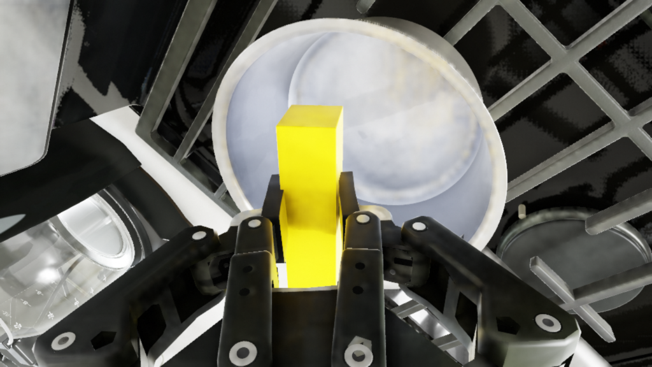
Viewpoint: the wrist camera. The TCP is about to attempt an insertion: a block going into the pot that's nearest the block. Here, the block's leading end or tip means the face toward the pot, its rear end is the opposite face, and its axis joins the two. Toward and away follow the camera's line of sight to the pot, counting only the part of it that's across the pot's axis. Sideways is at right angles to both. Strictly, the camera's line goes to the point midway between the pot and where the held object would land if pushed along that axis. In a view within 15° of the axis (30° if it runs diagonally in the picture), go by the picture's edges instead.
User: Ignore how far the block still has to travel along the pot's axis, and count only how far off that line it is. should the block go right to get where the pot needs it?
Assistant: yes
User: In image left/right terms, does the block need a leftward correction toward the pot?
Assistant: No
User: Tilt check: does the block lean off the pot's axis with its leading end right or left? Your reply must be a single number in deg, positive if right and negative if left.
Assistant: -9
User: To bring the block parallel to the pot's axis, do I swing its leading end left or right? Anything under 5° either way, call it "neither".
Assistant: Right
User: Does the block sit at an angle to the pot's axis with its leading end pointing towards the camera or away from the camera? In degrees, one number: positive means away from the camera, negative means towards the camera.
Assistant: +13
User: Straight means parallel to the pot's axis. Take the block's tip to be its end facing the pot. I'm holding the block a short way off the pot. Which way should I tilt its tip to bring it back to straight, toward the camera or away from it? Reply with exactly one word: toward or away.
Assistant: toward
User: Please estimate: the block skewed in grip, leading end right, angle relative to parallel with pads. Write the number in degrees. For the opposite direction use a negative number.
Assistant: +9
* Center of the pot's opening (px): [342, 179]
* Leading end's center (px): [318, 186]
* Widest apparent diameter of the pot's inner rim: 296 px
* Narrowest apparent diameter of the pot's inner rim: 236 px
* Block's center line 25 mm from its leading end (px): [310, 213]
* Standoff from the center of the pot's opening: 14.4 mm
